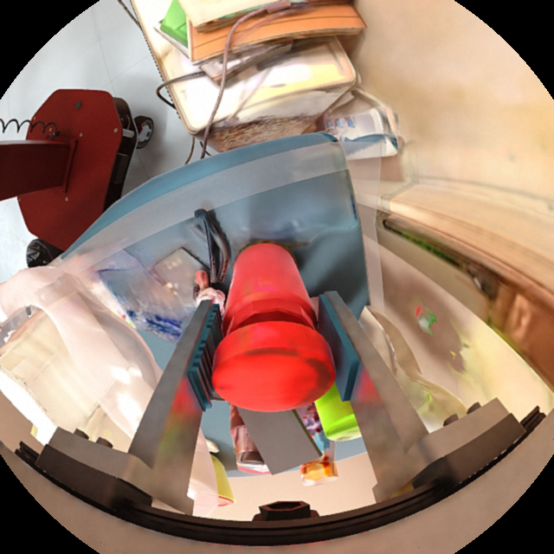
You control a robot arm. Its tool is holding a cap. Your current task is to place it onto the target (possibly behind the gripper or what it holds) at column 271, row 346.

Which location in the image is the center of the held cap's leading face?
(272,362)
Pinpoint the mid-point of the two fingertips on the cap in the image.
(270,317)
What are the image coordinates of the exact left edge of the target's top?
(226,349)
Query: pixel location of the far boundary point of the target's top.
(274,375)
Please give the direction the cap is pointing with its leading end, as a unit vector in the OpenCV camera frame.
[-0.06, -0.51, 0.86]
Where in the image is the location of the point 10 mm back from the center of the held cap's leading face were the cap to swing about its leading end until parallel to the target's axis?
(274,381)
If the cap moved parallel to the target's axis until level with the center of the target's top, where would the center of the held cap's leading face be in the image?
(271,343)
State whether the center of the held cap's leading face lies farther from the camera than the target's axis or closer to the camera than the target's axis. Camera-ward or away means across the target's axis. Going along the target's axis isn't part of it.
closer
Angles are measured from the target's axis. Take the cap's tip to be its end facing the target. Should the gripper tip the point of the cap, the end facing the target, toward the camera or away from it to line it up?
Away from it
